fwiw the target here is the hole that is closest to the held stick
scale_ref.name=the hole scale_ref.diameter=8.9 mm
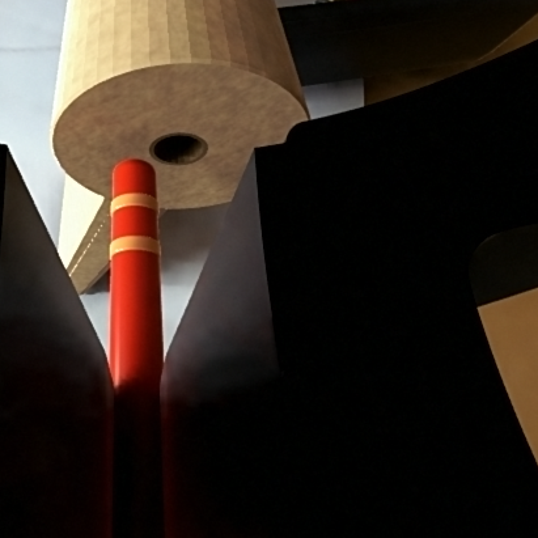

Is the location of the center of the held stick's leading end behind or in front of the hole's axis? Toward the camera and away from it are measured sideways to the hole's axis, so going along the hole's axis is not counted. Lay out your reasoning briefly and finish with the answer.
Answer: Leading end at (134, 166), hole at (178, 149)
Gap along the axis ≈ 5.7 mm
Pushed straight in, it lands at (134, 138)
Its miss has a component of 12.7 px toward the viewer
Scale that way ≈ 3.17 px/mm
Offset = 12.7 / 3.17 = 4.0 mm
=> In front
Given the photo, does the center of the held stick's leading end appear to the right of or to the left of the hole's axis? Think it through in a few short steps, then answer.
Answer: Leading end at (134, 166), hole at (178, 149)
Gap along the axis ≈ 5.7 mm
Pushed straight in, it lands at (134, 138)
Its miss has a component of 43.6 px to the left
Scale that way ≈ 5.6 px/mm
Offset = 43.6 / 5.6 = 7.8 mm
=> Left
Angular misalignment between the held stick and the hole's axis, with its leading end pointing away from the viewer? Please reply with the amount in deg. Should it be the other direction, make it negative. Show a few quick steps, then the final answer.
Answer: Leading end at (134, 166)
30 mm back along its center line: (136, 370)
If it were straight, that would be at (135, 369)
The difference has a component of 0.9 px away from the viewer
At about 1.83 px/mm, that's 0.9 / 1.83 = 0.5 mm
Its tail end leans asin(0.5 / 30) = 1° that way, so its leading end points toward the viewer
=> -1
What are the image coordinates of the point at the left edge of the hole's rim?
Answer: (153, 150)
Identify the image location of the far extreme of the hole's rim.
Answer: (178, 163)
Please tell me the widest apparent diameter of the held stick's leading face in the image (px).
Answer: 43 px
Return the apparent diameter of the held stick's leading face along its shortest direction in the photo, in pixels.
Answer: 22 px
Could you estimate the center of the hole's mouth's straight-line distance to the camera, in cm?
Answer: 9.1 cm
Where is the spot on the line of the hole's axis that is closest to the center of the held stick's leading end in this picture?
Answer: (180, 177)
